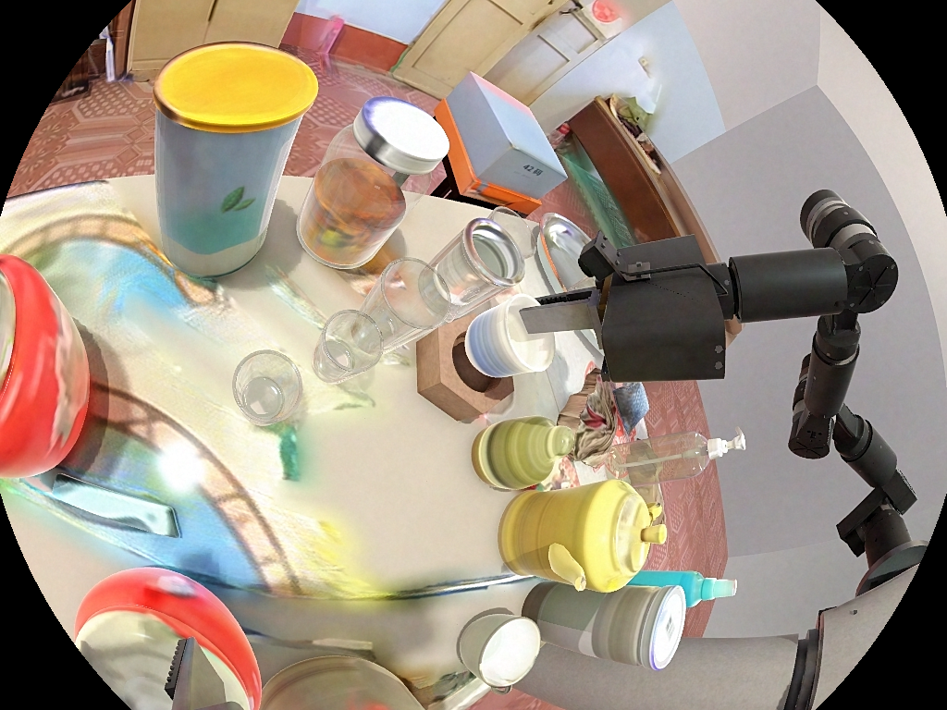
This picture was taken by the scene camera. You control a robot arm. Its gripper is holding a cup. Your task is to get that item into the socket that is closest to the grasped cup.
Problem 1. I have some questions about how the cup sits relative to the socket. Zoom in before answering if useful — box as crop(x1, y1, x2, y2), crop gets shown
crop(390, 240, 580, 430)
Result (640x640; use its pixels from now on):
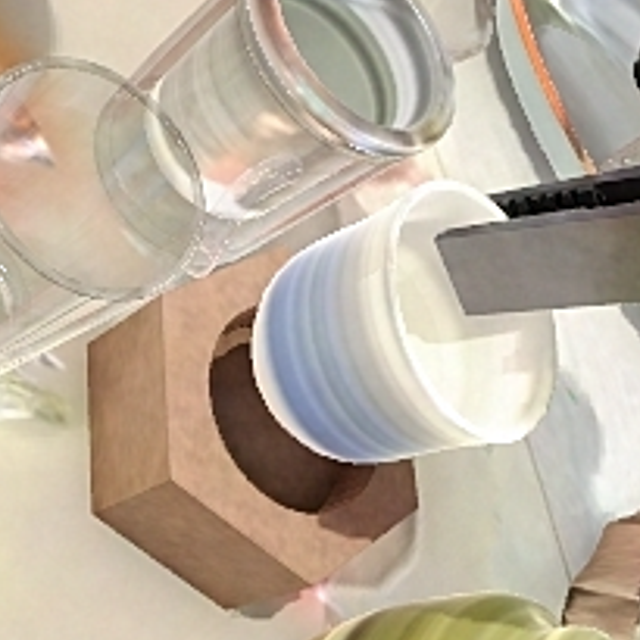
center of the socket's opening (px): (299, 406)
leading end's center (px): (308, 367)
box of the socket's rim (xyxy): [208, 302, 380, 513]
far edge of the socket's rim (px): (366, 373)
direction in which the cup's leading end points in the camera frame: [-0.67, 0.23, 0.70]
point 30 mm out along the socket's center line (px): (371, 372)
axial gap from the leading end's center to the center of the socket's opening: 20 mm
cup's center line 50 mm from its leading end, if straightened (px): (445, 299)
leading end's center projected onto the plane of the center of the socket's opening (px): (262, 390)
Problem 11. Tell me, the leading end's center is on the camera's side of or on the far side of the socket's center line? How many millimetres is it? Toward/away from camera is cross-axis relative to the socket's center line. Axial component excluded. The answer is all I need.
camera's side, 10 mm
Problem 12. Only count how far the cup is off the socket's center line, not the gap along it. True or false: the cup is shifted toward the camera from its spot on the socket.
True
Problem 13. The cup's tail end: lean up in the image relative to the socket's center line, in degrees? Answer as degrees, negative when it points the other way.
-5
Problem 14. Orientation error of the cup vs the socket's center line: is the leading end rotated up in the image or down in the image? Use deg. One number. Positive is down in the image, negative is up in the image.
-5
